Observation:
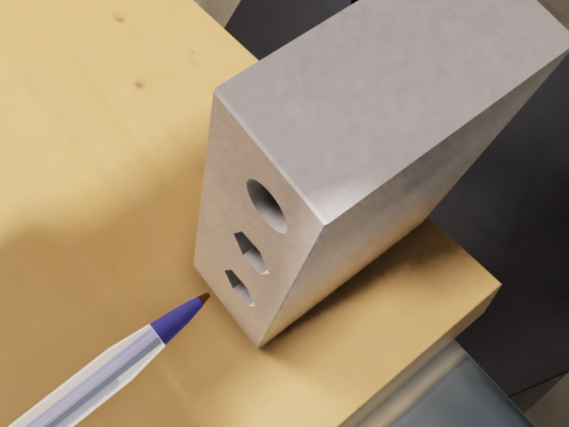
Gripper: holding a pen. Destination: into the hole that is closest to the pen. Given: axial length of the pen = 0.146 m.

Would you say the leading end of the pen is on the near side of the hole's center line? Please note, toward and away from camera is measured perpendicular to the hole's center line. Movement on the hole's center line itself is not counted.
no

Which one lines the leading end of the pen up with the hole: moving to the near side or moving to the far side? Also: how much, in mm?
near side, 4.5 mm

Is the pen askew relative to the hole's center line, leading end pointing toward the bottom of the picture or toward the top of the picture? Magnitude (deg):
up, 2°

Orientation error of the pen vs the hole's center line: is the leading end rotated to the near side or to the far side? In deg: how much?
near side, 5°

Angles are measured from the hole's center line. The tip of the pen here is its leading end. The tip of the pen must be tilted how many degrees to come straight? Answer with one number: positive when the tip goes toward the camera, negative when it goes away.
-5°

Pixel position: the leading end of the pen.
(209, 293)

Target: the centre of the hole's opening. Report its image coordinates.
(251, 253)

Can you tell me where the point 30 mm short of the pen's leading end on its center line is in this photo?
(85, 391)

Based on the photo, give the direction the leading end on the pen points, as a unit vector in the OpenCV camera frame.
[0.78, -0.58, 0.25]

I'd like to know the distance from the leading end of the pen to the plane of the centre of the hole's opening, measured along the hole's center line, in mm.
10.6 mm

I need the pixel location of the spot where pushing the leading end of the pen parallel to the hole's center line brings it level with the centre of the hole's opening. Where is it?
(251, 263)
